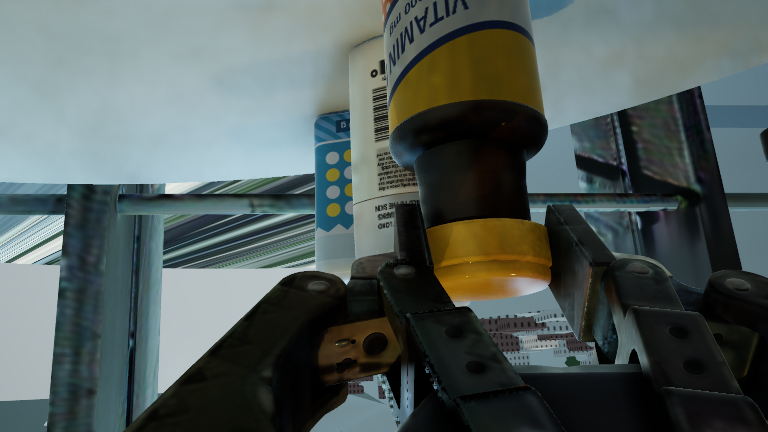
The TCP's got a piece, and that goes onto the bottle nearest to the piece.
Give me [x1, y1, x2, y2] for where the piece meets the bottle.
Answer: [390, 140, 580, 330]
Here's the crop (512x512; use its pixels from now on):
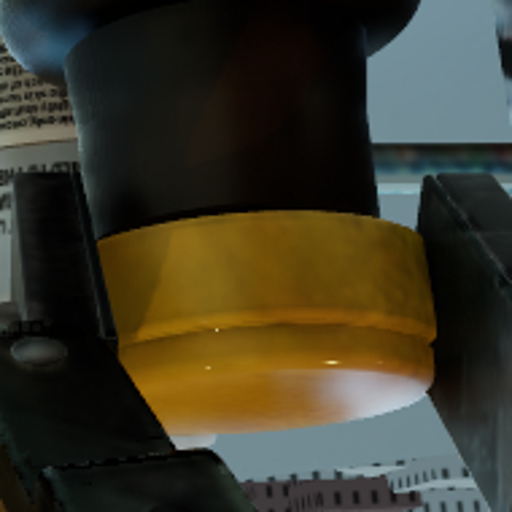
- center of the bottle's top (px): (232, 243)
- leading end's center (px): (236, 266)
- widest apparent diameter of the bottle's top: 297 px
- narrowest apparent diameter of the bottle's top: 68 px
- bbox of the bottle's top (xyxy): [85, 203, 382, 276]
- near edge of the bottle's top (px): (229, 205)
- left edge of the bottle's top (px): (86, 256)
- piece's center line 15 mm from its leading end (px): (249, 403)
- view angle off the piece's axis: 75.1 degrees
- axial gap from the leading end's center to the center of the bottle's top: 2 mm
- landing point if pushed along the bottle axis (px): (234, 246)
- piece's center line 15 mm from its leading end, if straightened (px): (250, 404)
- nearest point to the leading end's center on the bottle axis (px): (234, 263)
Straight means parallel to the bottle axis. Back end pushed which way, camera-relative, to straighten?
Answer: Away from the camera.
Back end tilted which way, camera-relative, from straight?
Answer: Toward the camera.
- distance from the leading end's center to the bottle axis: 2 mm
